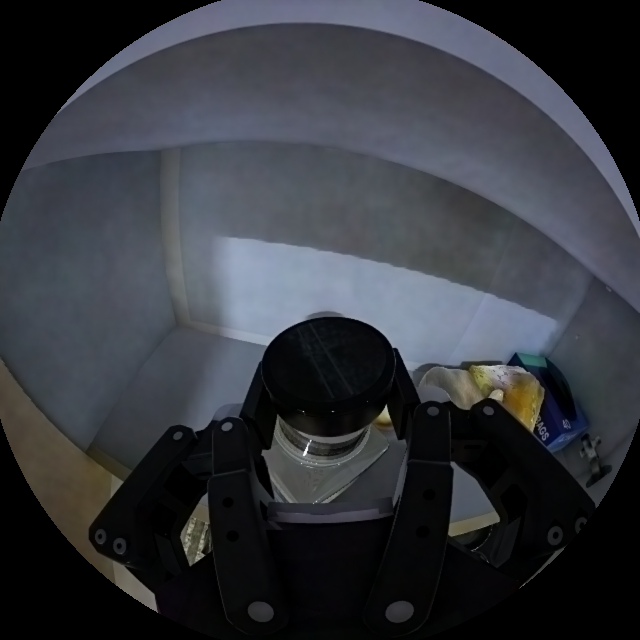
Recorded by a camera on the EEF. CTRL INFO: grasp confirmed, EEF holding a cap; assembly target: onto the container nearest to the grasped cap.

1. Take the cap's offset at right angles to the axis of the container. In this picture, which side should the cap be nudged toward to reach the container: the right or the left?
It should be nudged toward the right.
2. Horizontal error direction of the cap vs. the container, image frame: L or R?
L
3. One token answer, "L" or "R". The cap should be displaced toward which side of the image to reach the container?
R
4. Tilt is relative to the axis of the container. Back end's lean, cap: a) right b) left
b
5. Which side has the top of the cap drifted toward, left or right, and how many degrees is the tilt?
Left, 14°
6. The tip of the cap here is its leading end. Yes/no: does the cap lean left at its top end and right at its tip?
yes
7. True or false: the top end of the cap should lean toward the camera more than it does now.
False
